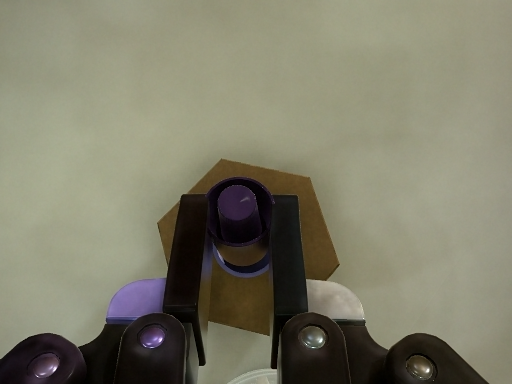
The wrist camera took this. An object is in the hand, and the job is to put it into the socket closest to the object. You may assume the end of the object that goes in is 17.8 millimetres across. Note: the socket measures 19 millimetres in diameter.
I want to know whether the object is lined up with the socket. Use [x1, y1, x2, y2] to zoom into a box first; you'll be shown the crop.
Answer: [160, 160, 320, 320]
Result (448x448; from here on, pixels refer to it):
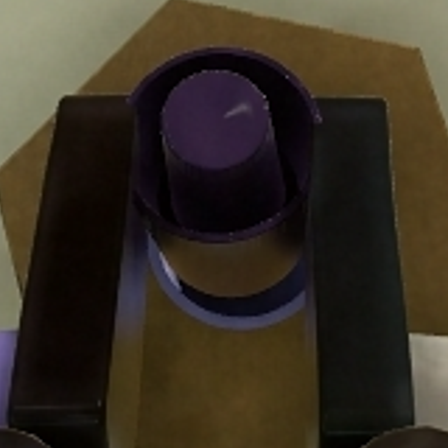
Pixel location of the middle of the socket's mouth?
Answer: (242, 232)
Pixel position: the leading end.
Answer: (233, 223)
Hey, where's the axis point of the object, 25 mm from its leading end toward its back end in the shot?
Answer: (217, 132)
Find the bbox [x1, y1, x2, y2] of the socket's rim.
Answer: [157, 150, 326, 317]
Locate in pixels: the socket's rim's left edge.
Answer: (157, 233)
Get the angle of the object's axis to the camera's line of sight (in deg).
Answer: 19°
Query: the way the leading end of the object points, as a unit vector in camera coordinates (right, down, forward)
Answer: [0.03, 0.40, 0.92]
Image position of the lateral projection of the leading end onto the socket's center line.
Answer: (232, 206)
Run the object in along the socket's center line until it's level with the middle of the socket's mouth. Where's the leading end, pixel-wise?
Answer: (242, 248)
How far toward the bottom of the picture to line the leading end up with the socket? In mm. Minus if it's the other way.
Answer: -1.8
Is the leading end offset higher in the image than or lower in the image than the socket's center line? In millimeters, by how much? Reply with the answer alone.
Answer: Lower, 1.8 mm
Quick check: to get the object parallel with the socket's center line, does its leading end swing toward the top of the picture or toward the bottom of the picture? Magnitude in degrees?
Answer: Up, 8°
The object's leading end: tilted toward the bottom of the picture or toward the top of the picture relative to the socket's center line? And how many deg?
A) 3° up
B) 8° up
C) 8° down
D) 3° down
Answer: C
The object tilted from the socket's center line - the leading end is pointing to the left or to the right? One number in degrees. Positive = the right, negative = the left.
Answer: -1
